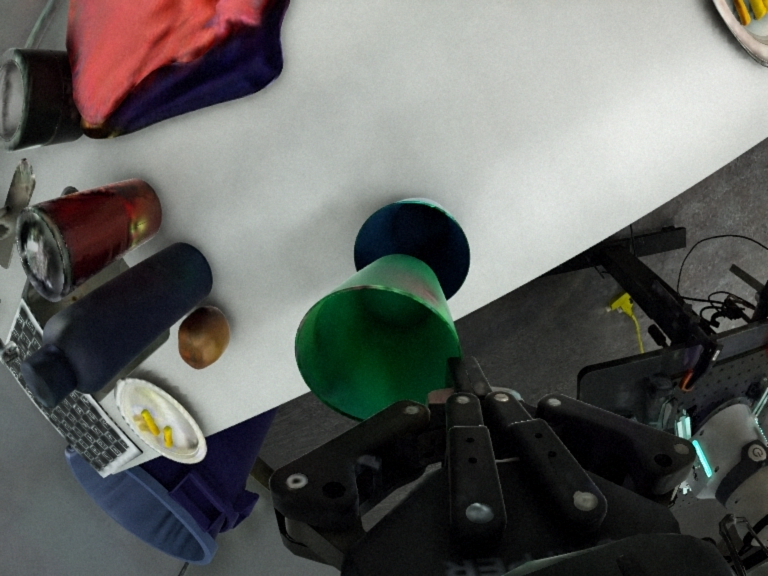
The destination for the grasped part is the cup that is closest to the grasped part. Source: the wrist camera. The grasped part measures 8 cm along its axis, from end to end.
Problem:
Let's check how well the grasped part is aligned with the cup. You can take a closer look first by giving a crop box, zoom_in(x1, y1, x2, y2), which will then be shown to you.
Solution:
zoom_in(220, 120, 510, 410)
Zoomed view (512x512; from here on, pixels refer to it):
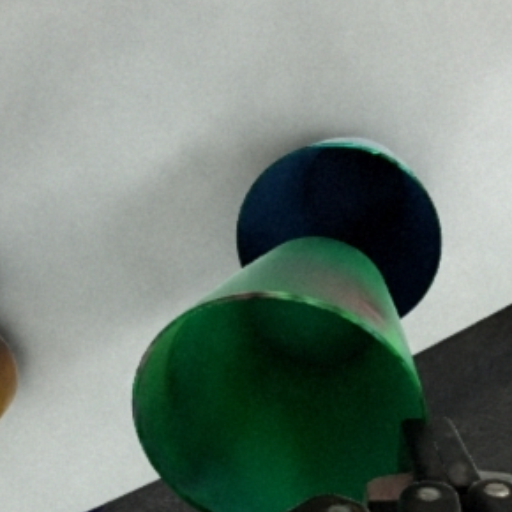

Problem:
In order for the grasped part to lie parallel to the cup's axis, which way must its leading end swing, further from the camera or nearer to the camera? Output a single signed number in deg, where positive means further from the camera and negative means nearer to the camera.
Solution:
-1

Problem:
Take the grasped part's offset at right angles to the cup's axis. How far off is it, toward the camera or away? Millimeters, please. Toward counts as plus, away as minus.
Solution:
-16 mm

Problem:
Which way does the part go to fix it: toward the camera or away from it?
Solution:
Toward the camera, 16 mm.

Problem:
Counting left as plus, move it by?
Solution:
-2 mm

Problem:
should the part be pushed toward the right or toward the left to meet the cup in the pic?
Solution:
toward the right

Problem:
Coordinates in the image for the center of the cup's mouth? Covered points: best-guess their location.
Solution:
x=337, y=245

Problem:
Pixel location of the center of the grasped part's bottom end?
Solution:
x=317, y=304

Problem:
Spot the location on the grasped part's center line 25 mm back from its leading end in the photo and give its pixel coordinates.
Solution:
x=307, y=336

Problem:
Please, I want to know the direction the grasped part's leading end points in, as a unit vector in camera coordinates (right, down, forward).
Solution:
[0.16, -0.41, 0.90]

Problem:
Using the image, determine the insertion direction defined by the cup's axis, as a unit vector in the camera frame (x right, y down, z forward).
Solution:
[0.16, -0.42, 0.89]

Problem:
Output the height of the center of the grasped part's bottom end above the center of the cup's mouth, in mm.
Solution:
20

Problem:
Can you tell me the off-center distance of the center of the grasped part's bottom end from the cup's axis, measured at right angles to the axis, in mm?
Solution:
16
